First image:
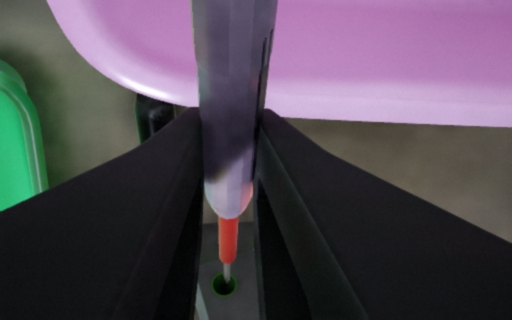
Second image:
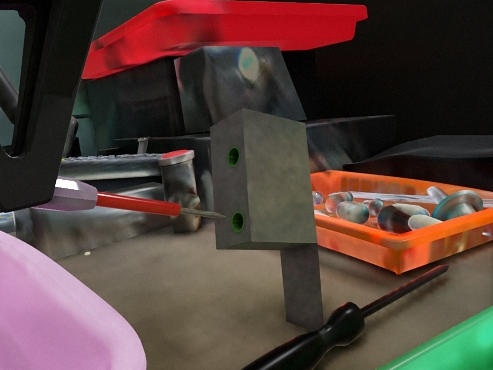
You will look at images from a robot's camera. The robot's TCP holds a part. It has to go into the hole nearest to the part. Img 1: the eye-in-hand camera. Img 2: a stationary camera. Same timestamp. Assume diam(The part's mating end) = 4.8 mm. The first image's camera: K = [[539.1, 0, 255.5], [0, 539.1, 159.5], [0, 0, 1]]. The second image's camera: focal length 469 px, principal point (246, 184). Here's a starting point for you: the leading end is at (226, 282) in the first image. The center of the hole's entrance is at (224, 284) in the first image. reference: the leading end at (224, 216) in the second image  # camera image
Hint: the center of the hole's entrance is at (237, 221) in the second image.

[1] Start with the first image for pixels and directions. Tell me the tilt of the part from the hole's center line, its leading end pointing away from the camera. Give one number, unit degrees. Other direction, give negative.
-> 3
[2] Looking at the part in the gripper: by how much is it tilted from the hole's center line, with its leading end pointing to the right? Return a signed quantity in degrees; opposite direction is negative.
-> 1
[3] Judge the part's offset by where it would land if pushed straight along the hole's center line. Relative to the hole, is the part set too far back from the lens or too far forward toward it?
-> Too far forward toward the lens, 1.6 mm.
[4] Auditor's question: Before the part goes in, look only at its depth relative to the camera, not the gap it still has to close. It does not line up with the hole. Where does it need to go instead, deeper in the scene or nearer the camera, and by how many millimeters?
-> Deeper in the scene, 1.6 mm
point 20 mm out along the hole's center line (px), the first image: (225, 258)
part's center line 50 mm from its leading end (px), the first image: (228, 212)
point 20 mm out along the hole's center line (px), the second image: (195, 219)
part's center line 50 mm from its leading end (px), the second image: (104, 200)
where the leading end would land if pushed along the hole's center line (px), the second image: (237, 217)
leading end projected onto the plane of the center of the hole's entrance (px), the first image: (226, 289)
